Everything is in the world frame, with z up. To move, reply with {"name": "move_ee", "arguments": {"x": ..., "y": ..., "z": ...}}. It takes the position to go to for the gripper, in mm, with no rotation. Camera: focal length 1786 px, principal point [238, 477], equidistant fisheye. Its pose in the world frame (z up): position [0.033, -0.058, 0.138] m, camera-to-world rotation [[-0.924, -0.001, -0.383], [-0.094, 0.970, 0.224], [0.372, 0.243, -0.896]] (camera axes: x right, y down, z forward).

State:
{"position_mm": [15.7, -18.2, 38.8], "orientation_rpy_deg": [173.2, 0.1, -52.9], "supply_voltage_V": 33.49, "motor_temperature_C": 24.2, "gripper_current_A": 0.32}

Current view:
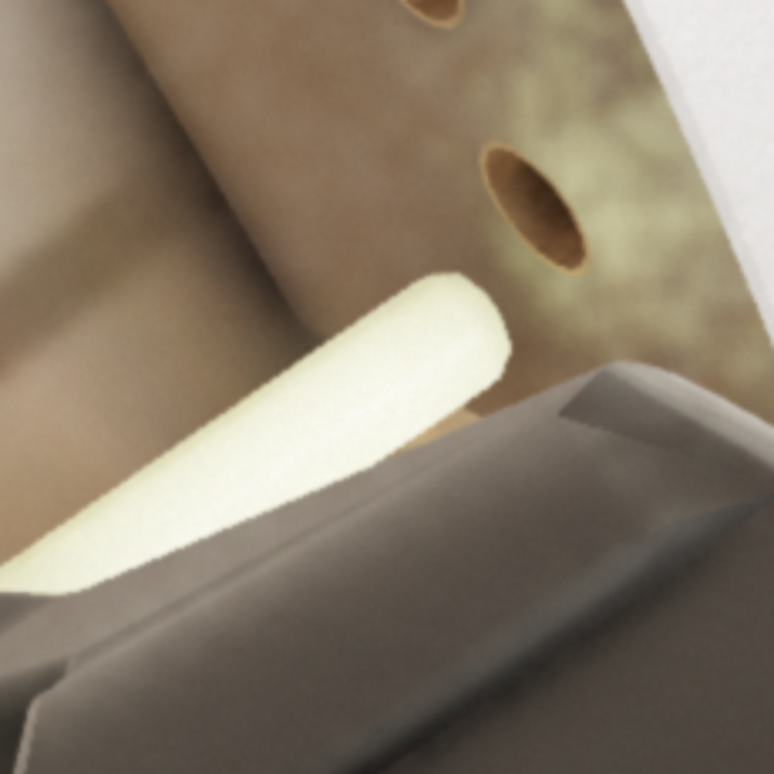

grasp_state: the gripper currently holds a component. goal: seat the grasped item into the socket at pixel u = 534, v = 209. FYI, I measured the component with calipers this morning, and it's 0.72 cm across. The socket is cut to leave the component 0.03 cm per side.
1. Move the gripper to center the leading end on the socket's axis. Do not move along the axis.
{"name": "move_ee", "arguments": {"x": 19.4, "y": -22.8, "z": 44.9}}
